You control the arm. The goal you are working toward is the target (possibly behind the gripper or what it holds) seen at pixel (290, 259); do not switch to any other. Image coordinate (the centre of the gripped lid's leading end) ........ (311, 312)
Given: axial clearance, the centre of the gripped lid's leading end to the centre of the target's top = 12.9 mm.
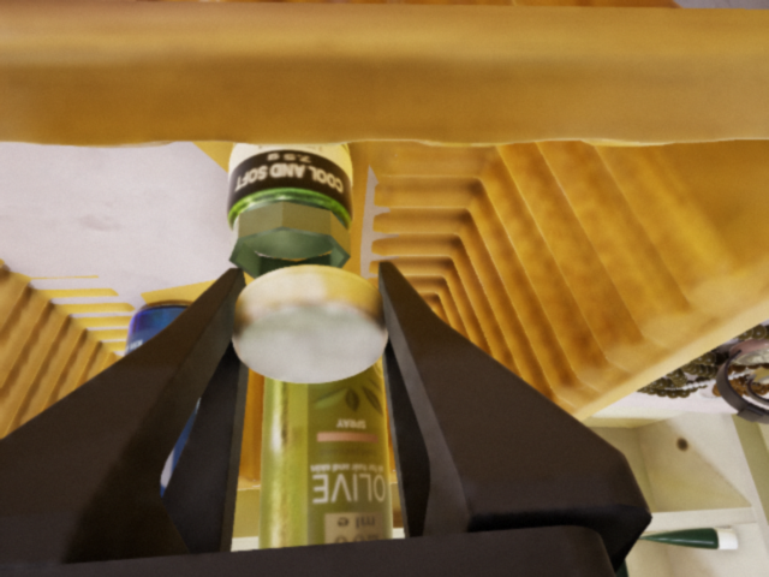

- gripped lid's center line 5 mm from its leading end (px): (311, 331)
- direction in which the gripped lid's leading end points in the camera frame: [-0.08, -0.78, 0.62]
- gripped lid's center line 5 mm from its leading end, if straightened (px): (311, 334)
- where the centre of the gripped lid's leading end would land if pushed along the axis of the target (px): (311, 260)
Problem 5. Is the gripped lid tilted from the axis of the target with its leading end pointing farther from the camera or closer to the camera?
farther
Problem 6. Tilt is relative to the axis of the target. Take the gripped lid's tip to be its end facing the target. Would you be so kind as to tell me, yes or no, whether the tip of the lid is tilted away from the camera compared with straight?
Yes
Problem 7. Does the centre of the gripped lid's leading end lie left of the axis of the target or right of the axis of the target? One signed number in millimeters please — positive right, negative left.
4.8
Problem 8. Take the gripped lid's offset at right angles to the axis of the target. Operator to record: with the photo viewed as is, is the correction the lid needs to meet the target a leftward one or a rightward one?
Leftward
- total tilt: 14°
